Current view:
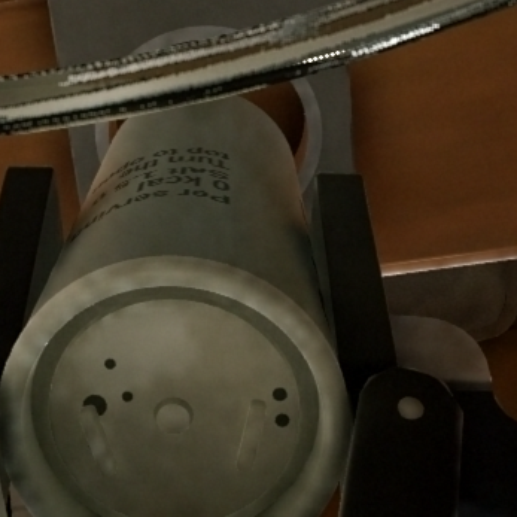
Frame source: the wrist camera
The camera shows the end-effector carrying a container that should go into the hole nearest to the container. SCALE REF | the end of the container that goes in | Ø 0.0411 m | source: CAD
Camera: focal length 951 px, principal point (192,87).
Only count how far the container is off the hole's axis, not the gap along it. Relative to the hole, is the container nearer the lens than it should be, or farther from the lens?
Farther
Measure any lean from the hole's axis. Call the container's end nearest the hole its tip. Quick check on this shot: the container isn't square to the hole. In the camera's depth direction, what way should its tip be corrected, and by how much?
Toward the camera, 6°
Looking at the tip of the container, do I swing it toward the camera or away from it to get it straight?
Toward
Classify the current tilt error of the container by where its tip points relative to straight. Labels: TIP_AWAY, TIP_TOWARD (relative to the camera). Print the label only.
TIP_AWAY
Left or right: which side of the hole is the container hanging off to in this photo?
left
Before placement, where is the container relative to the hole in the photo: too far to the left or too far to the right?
It's too far to the left.
